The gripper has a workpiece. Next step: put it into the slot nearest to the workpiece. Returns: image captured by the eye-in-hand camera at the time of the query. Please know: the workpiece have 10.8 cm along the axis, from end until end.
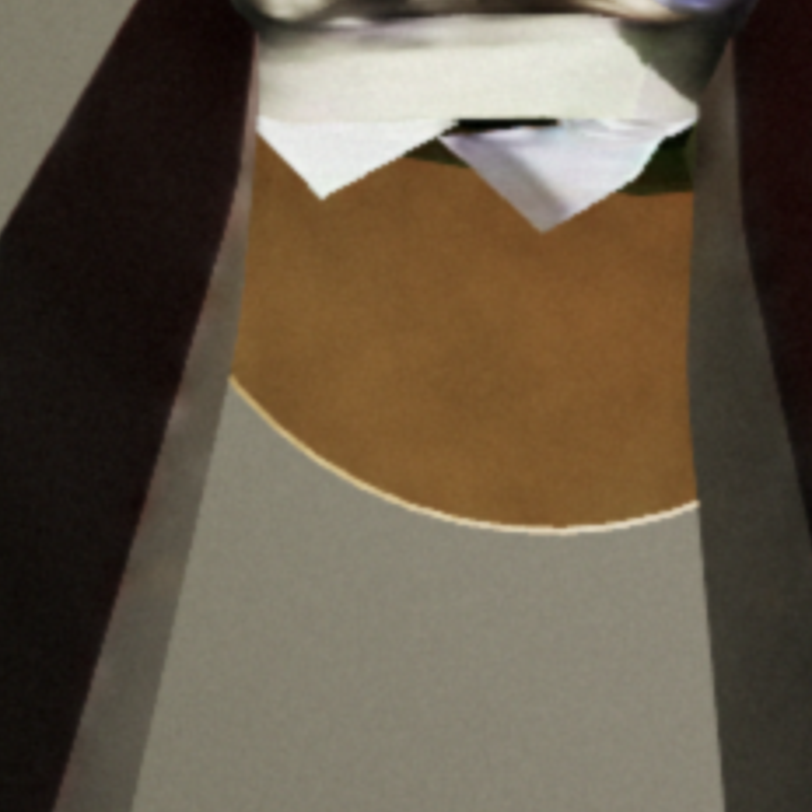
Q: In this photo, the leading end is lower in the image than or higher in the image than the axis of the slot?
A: lower
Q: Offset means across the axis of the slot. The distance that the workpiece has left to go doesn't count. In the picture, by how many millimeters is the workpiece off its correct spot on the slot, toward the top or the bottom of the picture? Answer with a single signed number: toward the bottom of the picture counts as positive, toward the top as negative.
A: +1.2 mm
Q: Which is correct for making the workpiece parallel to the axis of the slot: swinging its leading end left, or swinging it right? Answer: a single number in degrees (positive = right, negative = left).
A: 4
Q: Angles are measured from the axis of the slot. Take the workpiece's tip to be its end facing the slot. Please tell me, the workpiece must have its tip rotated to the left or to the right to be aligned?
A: To the right.
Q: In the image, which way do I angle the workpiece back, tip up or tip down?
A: Tip up
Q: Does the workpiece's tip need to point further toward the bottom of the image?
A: No
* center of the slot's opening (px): [547, 138]
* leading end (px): [432, 215]
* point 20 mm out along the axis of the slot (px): [548, 198]
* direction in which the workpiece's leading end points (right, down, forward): [-0.02, 0.23, 0.97]
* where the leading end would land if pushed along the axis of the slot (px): [442, 154]
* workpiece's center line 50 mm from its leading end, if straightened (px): [397, 440]
